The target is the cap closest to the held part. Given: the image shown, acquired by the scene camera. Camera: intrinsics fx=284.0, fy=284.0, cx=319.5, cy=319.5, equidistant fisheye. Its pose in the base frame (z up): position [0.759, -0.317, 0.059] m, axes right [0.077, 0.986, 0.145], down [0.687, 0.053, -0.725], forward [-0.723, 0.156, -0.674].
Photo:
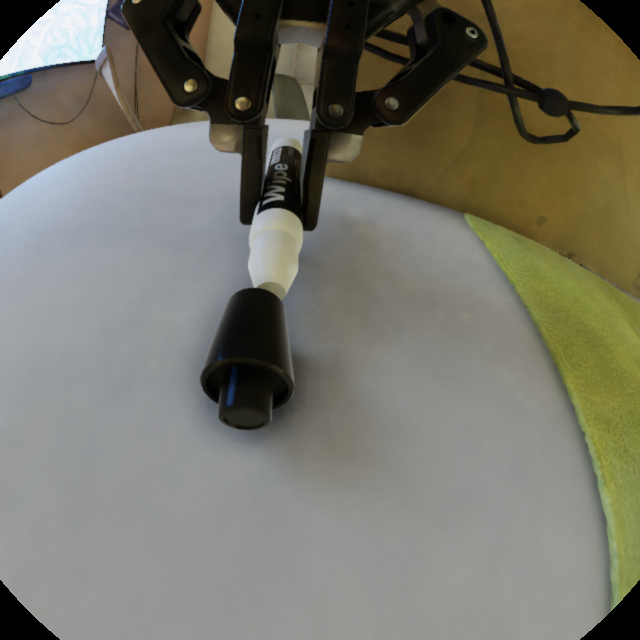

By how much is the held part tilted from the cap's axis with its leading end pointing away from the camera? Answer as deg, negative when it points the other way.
10.1
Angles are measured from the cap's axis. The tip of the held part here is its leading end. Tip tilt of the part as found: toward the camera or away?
As found, the tip is tilted 10.1° away from the camera.
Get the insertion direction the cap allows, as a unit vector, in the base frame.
[1.00, 0.00, 0.01]
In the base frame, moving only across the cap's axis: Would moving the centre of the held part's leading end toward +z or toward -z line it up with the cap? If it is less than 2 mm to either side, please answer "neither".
-z
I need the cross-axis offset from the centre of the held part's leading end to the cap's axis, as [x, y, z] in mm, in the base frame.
[0.0, -3.5, -2.8]
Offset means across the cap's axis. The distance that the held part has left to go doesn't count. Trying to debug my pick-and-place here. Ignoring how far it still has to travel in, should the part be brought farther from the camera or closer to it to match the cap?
Farther
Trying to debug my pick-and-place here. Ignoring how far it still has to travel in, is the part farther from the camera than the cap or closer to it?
Closer
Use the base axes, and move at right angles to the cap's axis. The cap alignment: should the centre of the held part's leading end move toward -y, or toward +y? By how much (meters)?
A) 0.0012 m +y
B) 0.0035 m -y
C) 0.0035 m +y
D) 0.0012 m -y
B
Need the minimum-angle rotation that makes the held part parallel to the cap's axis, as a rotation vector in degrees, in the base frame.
[0, -10, 0]
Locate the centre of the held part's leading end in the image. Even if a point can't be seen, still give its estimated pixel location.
(270, 292)
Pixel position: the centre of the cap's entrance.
(255, 311)
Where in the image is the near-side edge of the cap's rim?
(257, 288)
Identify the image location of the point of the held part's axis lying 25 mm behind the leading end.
(276, 236)
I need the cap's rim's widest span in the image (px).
57
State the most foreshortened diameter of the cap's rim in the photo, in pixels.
43
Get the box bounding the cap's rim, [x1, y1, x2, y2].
[227, 288, 284, 332]
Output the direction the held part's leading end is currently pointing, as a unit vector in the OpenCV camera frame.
[0.05, 0.79, -0.61]
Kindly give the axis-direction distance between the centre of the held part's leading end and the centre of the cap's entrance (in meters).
0.0047
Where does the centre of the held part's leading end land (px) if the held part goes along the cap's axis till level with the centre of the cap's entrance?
(269, 304)
